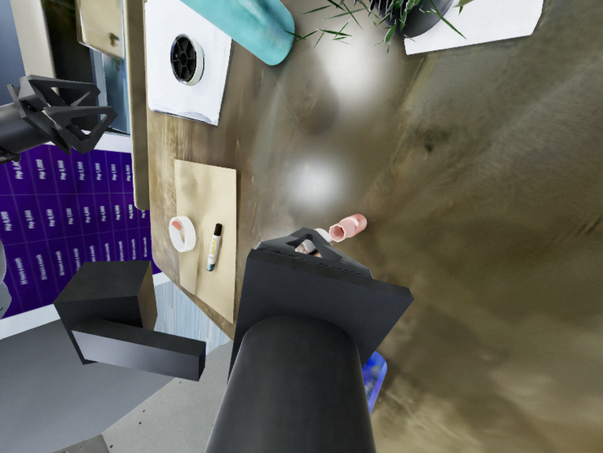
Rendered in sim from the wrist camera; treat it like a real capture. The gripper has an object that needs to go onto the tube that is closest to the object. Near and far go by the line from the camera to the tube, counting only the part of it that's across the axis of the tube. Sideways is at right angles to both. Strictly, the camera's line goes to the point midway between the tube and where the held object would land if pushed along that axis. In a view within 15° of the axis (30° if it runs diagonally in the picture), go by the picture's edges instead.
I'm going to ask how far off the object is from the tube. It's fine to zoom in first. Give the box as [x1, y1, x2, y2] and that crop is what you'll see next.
[290, 190, 390, 290]
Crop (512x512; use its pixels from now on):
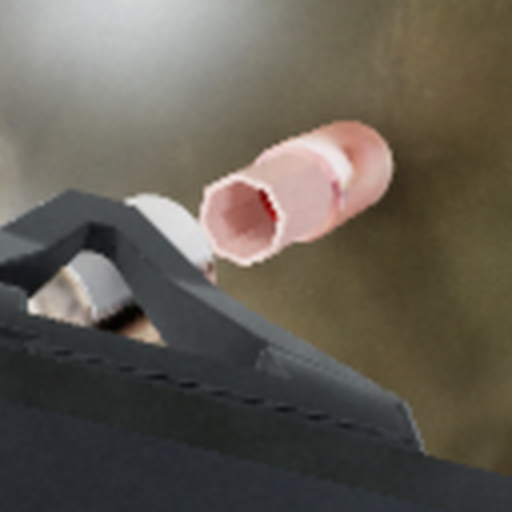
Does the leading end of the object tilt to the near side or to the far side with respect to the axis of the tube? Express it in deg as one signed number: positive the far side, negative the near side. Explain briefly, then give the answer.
If it were straight, the object would be seen about 31° from end-on
It's seen about 40° from end-on
Its back end leans 40 - 31 = 9° to the far side, so its leading end points to the near side
Final answer: -9
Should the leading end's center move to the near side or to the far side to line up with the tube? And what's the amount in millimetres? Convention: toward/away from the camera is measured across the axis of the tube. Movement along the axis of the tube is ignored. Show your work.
Leading end at (159, 260), tube at (240, 219)
Gap along the axis ≈ 35.8 mm
Pushed straight on, it lands at (234, 222)
Its miss has a component of 7.6 px to the far side
Scale that way ≈ 4.08 px/mm
Offset = 7.6 / 4.08 = 1.9 mm
Final answer: 1.9 mm to the near side
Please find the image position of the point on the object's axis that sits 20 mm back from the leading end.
(95, 291)
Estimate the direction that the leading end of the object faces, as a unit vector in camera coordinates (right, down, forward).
[0.65, -0.22, 0.73]
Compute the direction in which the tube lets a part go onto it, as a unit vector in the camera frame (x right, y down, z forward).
[0.54, -0.17, 0.82]
